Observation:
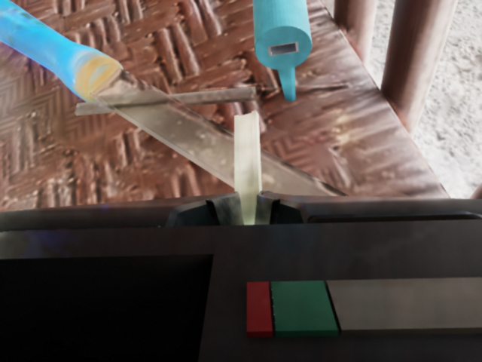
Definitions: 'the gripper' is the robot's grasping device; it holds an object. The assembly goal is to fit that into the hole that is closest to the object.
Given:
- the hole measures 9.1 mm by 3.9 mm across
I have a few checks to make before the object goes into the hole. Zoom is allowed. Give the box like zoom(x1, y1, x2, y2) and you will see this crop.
zoom(100, 10, 330, 240)
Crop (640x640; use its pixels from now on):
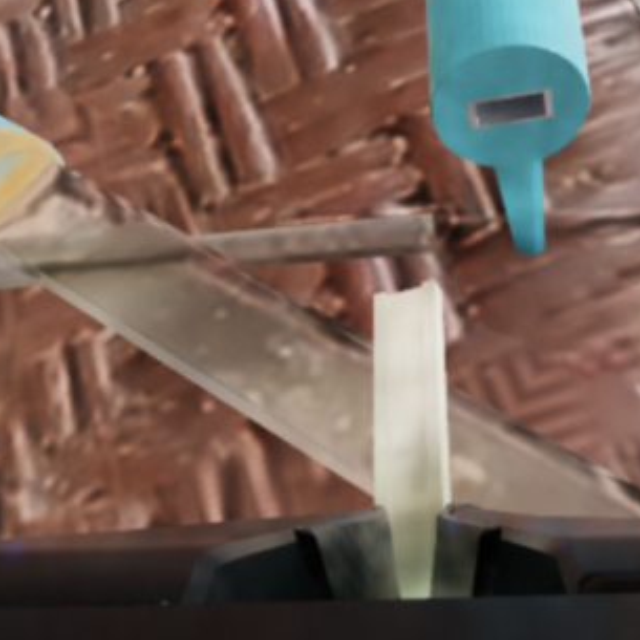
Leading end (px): (407, 293)
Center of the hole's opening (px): (510, 109)
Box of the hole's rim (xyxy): [473, 92, 546, 126]
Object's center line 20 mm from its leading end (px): (410, 434)
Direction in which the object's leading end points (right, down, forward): [-0.01, -0.89, 0.46]
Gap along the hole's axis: 26.7 mm
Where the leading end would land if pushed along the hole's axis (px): (404, 138)
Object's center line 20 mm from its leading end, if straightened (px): (410, 430)
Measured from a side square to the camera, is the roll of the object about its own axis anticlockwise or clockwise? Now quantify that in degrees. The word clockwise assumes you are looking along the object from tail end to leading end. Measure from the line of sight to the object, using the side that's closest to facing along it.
20.4° anticlockwise
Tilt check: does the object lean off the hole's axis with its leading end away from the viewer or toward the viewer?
Toward
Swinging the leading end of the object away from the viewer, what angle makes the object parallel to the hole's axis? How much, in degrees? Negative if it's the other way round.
2.4
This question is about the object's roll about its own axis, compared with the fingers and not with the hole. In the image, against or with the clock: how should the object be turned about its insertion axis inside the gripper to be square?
with the clock
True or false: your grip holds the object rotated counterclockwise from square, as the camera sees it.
True
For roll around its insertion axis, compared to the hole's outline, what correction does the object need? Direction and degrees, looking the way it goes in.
Clockwise 10.4°
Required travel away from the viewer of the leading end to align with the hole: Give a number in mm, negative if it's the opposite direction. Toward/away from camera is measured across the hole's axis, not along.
-3.5
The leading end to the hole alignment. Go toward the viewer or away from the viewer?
Toward
